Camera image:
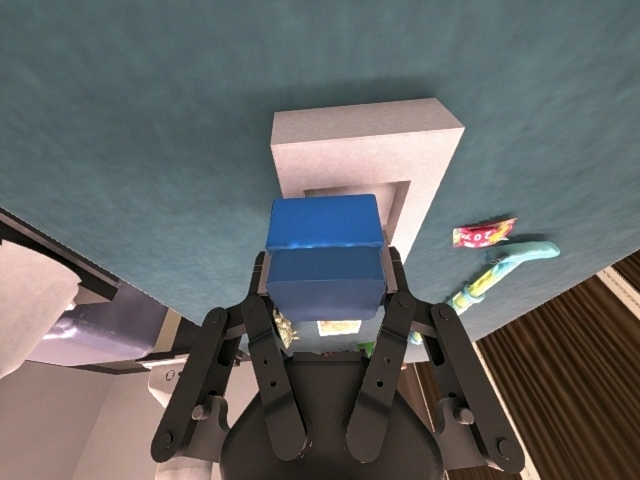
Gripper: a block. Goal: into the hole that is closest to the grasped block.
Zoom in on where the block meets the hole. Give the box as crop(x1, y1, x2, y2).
crop(210, 110, 500, 400)
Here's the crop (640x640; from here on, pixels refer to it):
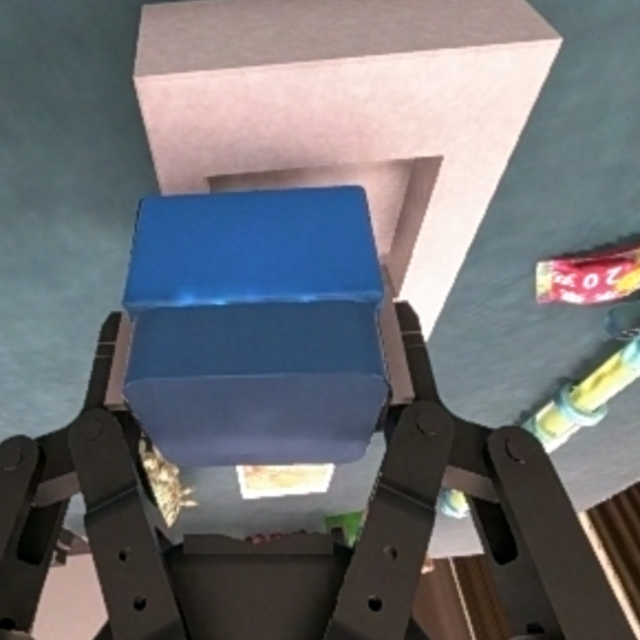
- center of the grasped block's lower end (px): (256, 262)
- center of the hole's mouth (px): (316, 247)
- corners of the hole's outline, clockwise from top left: (203, 176), (444, 154), (397, 299), (224, 314)
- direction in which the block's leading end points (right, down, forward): [0.01, -0.80, 0.61]
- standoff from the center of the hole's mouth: 5 mm
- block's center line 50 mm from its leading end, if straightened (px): (273, 403)
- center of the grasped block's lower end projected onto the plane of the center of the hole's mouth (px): (255, 252)

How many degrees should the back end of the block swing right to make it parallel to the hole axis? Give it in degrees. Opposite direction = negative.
5

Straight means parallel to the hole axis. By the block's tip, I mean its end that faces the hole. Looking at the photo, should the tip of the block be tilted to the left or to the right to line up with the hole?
To the left.

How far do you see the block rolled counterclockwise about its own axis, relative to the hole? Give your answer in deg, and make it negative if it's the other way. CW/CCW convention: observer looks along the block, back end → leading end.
1
